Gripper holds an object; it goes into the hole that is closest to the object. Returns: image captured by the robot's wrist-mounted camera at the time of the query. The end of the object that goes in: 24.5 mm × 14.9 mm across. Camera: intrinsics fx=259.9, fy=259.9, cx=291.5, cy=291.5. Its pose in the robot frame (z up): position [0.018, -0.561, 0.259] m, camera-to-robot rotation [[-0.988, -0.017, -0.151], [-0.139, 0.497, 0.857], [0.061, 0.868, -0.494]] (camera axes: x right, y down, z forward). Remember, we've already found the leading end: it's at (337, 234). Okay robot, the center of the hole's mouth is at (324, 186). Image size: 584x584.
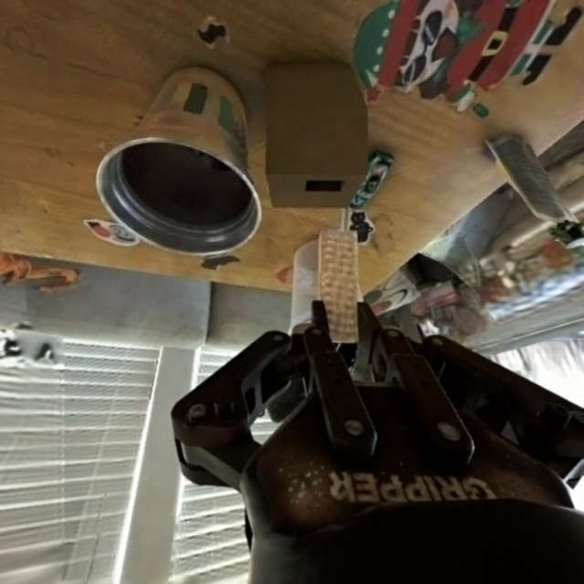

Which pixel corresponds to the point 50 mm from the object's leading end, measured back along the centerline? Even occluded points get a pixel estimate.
(337, 303)
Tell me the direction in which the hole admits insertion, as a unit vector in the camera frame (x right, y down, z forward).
[0.01, -1.00, 0.05]
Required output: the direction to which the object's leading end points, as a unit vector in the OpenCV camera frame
[0.04, -0.97, 0.22]
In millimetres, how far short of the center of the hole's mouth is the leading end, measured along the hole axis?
35.7 mm
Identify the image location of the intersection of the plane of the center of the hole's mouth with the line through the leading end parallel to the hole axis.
(337, 184)
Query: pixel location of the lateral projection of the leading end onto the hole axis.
(324, 235)
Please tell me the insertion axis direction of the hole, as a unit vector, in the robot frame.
[0.00, -0.46, -0.89]
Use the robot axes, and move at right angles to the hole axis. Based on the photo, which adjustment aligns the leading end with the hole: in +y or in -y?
+y
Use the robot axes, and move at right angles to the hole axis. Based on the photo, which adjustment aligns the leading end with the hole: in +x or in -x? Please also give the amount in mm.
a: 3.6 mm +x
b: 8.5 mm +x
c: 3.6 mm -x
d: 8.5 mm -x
b
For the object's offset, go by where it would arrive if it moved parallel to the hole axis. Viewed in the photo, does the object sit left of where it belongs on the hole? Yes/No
No
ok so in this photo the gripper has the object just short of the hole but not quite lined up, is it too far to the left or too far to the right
too far to the right
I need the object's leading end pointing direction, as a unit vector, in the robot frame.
[-0.05, -0.30, -0.95]
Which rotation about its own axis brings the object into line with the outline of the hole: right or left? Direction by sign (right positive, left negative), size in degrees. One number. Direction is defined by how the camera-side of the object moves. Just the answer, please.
-1
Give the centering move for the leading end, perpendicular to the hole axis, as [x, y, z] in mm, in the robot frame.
[8.5, 3.4, -1.7]
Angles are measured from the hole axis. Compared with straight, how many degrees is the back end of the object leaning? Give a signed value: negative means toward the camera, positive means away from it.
-10°
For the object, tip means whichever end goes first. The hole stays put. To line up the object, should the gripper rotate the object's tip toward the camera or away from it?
Rotate the tip 10° toward the camera.
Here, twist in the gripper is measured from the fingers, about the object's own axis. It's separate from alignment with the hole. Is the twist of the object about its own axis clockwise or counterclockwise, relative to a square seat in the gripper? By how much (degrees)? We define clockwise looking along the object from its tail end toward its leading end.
Clockwise, 1°
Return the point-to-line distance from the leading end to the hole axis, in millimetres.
9.3 mm
